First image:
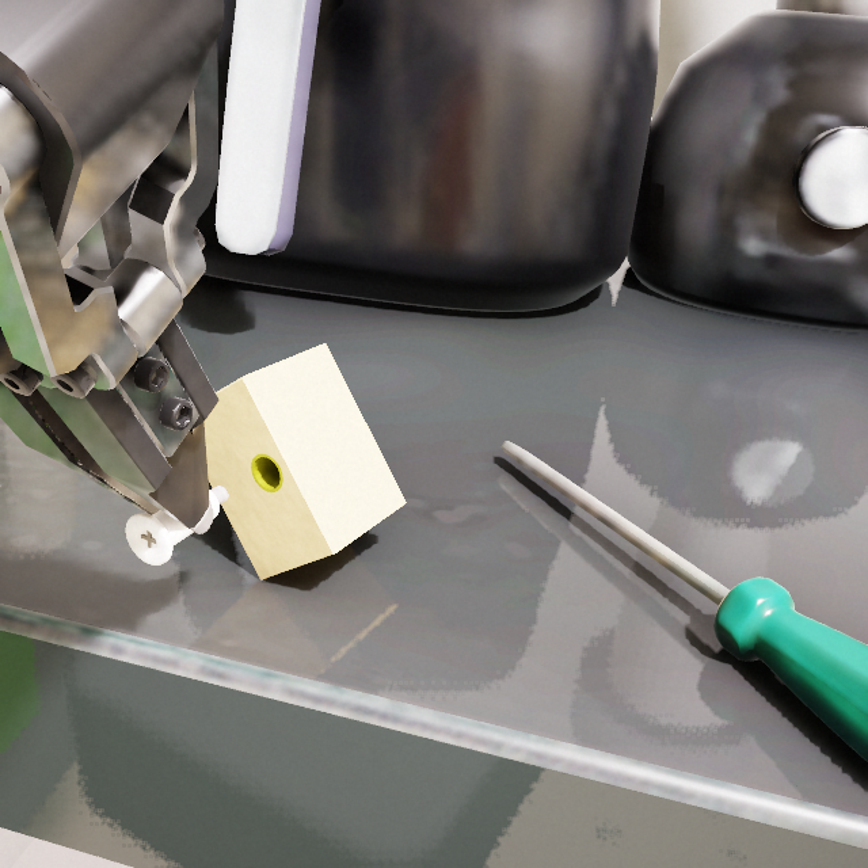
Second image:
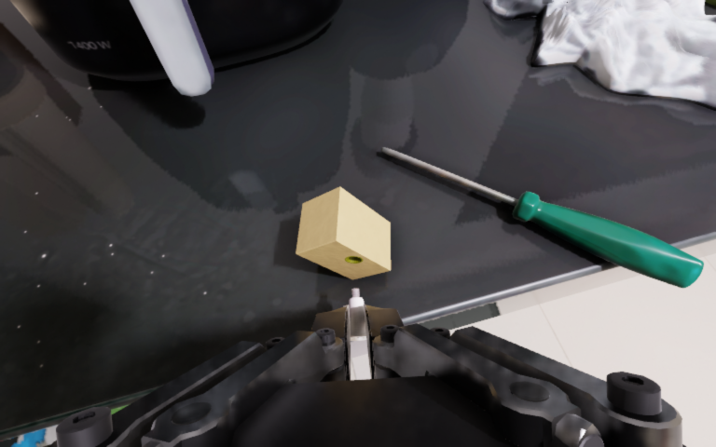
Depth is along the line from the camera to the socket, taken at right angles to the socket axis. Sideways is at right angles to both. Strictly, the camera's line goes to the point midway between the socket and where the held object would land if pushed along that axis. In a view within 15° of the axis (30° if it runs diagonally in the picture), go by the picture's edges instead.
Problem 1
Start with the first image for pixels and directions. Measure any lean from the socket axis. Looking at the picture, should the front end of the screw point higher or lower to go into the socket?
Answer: lower

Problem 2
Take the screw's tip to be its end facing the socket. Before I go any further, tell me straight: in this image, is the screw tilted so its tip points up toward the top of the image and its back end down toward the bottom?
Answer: Yes

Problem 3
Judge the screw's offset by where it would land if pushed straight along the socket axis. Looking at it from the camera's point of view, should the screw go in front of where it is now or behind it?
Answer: behind

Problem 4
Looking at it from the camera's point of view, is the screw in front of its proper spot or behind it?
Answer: front

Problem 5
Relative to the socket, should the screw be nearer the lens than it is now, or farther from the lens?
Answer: Farther

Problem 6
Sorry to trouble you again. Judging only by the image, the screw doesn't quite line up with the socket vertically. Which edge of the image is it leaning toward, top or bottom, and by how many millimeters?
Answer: Top, 1 mm

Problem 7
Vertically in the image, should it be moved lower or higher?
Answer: Lower

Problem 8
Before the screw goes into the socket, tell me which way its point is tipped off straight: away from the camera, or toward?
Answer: Away

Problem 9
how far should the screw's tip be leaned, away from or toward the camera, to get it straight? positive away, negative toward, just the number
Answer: -4.2°

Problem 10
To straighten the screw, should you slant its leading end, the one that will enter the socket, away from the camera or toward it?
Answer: toward
